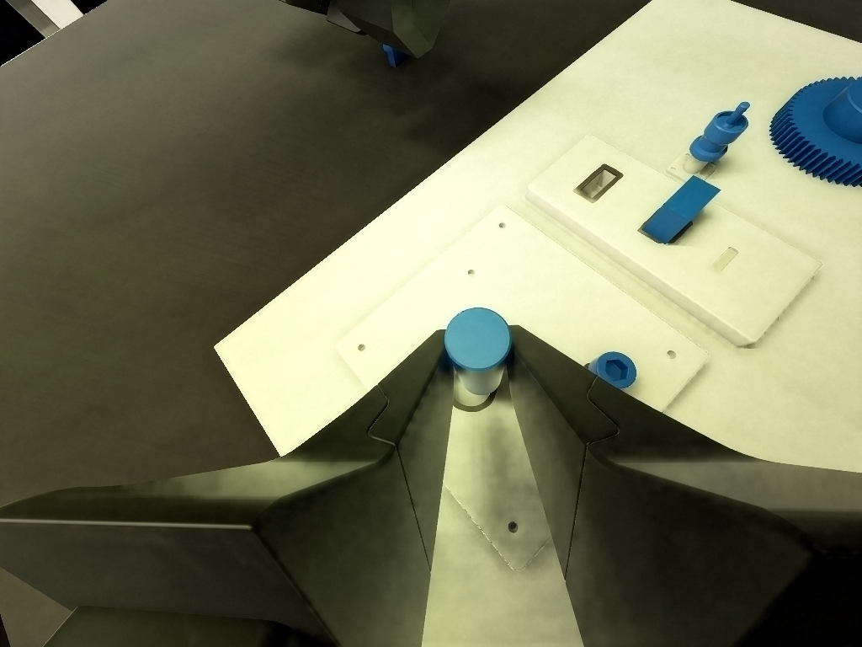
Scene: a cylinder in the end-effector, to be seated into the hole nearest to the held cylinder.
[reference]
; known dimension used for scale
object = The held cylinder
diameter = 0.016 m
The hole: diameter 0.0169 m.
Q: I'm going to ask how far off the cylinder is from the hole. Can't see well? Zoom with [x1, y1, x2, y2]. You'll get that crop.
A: [440, 310, 560, 430]
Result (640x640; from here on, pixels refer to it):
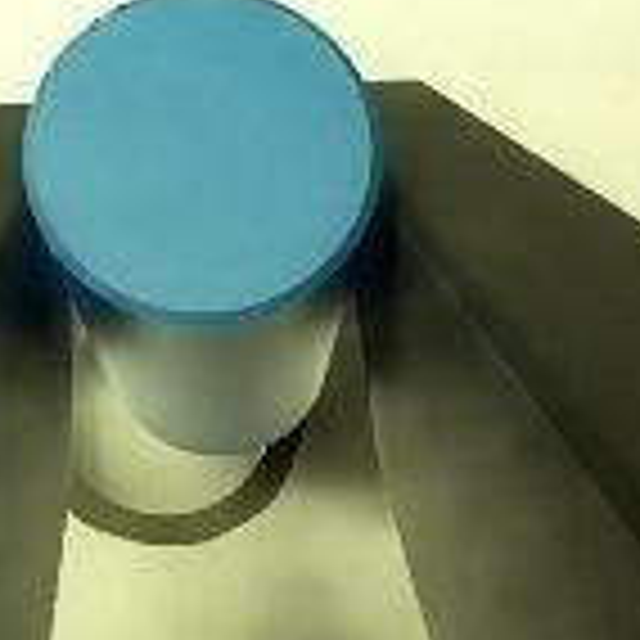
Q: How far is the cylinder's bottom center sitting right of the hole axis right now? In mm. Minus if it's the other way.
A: 4
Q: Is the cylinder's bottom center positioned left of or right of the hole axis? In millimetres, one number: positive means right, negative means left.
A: 4
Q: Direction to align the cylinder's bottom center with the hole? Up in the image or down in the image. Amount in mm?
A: 3 mm down
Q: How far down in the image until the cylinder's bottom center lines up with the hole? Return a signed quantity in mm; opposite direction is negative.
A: 3
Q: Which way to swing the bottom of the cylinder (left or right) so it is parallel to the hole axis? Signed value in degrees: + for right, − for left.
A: -3
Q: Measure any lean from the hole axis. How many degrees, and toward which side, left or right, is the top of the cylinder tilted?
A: 3 degrees, left
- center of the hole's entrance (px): (161, 400)
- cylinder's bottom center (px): (214, 345)
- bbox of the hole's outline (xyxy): [51, 291, 273, 513]
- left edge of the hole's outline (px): (49, 402)
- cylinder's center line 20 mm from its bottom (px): (210, 286)
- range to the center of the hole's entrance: 12.7 cm
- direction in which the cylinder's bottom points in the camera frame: [0.17, 0.34, 0.93]
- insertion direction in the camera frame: [0.11, 0.34, 0.93]
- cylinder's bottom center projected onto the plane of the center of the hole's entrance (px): (211, 362)
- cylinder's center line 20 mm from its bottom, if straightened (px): (228, 287)
